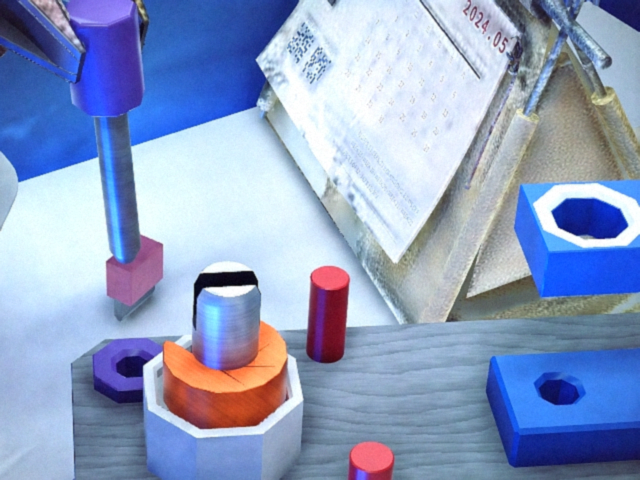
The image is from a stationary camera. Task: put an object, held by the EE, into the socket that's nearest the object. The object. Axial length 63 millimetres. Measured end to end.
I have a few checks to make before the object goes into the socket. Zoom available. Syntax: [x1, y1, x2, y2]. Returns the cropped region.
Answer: [0, 160, 290, 450]
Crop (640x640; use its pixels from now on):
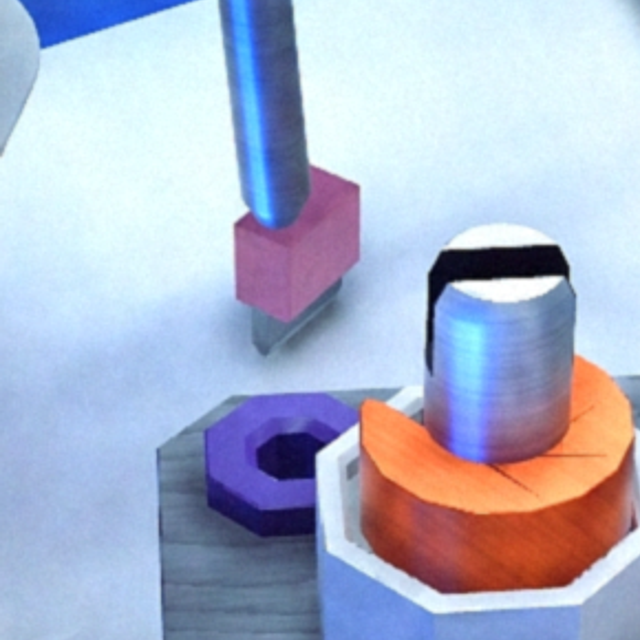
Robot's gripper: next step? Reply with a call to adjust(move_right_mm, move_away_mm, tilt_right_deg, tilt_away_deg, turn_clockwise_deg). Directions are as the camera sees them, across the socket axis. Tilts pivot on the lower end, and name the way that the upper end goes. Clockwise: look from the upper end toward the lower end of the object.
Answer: adjust(0.9, -2.4, 4, 1, 0)
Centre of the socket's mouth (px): (293, 448)
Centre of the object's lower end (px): (278, 218)
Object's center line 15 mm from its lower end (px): (265, 96)
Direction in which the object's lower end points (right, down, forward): [0.02, 0.79, 0.61]
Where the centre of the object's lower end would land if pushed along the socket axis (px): (283, 433)
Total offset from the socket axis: 3 mm
